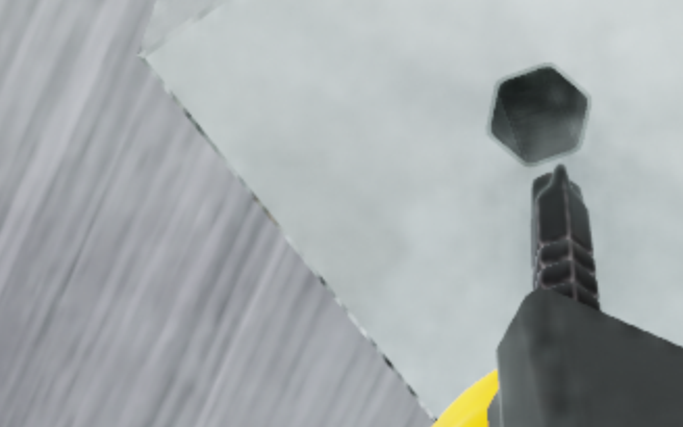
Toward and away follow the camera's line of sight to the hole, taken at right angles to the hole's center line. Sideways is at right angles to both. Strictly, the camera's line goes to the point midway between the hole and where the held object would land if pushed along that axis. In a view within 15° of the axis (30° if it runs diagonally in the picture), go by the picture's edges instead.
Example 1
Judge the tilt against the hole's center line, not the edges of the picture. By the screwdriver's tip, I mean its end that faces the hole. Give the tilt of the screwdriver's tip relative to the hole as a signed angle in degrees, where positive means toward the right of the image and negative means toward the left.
+6°

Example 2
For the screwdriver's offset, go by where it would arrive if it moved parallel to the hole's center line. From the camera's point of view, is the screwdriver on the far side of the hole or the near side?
The far side

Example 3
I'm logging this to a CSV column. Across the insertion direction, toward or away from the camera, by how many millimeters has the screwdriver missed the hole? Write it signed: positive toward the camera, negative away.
-2.4
